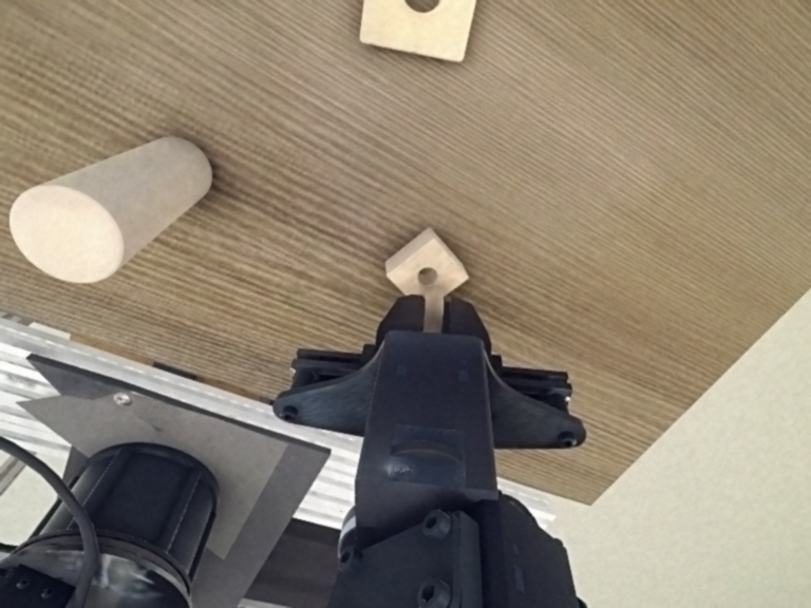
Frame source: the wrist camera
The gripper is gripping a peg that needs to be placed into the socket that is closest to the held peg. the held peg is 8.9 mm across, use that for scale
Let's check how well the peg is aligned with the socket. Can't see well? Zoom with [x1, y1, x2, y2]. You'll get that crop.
[370, 240, 480, 350]
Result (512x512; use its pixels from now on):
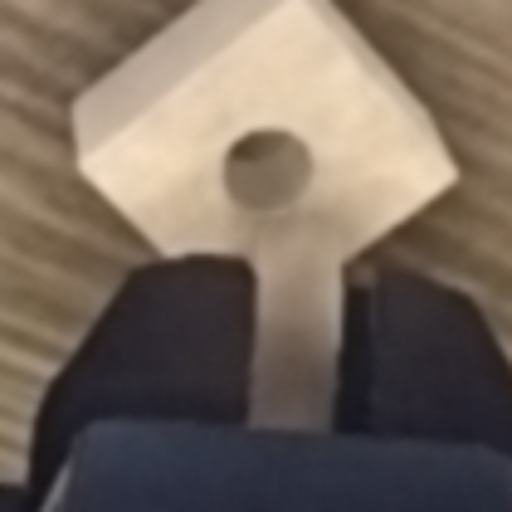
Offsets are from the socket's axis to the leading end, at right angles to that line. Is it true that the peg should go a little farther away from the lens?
No
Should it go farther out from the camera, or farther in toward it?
Farther in toward the camera, 8.4 mm.
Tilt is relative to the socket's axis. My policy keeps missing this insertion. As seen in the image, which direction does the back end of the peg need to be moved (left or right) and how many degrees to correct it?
Right, 11 degrees
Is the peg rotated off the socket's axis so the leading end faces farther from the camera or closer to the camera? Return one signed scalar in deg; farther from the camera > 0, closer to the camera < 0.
0
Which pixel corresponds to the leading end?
(301, 242)
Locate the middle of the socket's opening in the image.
(267, 172)
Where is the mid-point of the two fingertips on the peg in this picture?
(294, 353)
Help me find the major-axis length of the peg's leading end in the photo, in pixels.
82 px
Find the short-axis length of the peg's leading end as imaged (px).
71 px
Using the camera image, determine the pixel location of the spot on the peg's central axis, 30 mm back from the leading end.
(291, 399)
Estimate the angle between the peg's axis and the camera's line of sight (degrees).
30°
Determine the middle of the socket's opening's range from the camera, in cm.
22.4 cm
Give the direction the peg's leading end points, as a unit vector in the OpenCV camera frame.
[0.09, -0.52, 0.85]
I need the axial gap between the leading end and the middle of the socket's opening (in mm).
1.7 mm
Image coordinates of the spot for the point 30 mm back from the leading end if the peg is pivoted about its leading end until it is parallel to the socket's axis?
(346, 382)
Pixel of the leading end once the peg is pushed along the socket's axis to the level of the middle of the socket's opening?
(298, 235)
